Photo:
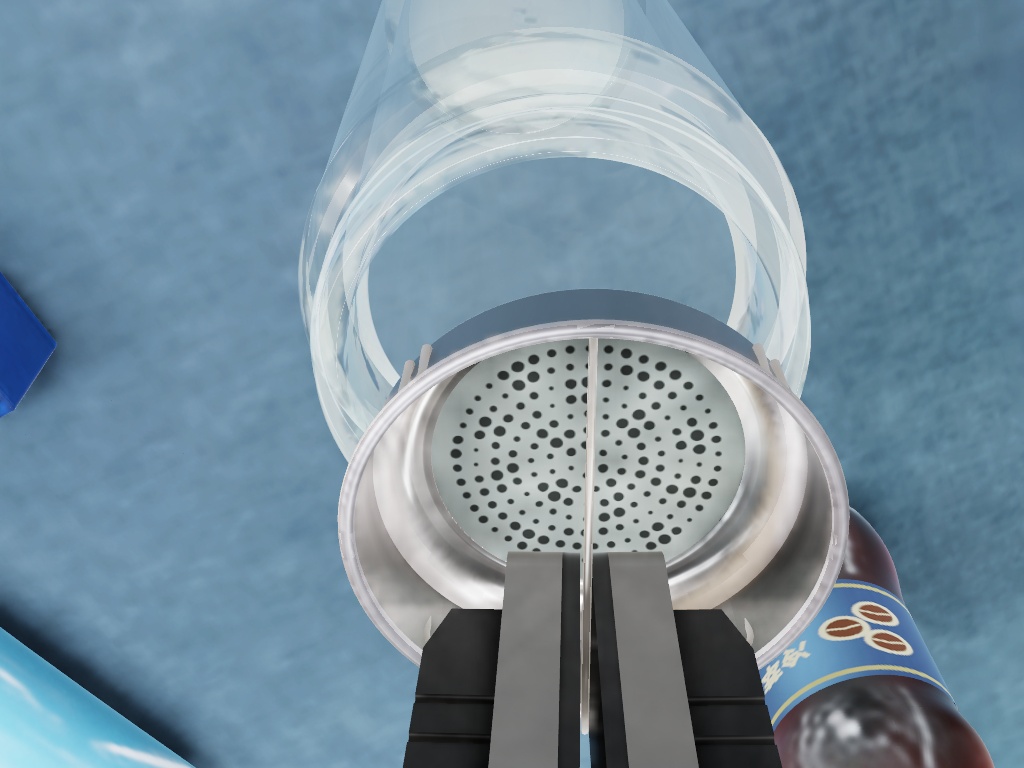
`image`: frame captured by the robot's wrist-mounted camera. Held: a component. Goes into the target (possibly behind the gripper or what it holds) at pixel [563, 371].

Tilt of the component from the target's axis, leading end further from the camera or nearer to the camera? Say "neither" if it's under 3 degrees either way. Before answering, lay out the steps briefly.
If it were straight, the component would be seen about 35° from end-on
It's seen about 36° from end-on
Its back end leans 36 - 35 = 1° further from the camera, so its leading end points nearer to the camera
So: neither

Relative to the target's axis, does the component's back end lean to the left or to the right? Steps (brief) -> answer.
Leading end at (586, 459)
10 mm back along its center line: (589, 515)
If it were straight, that would be at (595, 513)
The difference has a component of 6.2 px to the left
At about 9.49 px/mm, that's 6.2 / 9.49 = 0.7 mm
Its back end leans asin(0.7 / 10) = 4° that way, so its leading end points to the right
So: left

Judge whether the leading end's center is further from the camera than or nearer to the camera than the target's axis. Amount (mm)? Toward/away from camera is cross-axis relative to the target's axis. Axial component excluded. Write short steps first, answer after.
Leading end at (586, 459), target at (563, 371)
Gap along the axis ≈ 9.8 mm
Pushed straight in, it lands at (578, 413)
Its miss has a component of 43.3 px further from the camera
Scale that way ≈ 7.14 px/mm
Offset = 43.3 / 7.14 = 6.1 mm
So: further, 6.1 mm

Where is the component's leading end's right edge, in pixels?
(780, 437)

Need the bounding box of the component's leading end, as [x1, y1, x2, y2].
[395, 288, 779, 601]

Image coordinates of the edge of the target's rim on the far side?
(591, 544)

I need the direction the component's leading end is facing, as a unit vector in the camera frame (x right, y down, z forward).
[0.03, -0.53, 0.85]

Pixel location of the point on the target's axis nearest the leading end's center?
(570, 416)
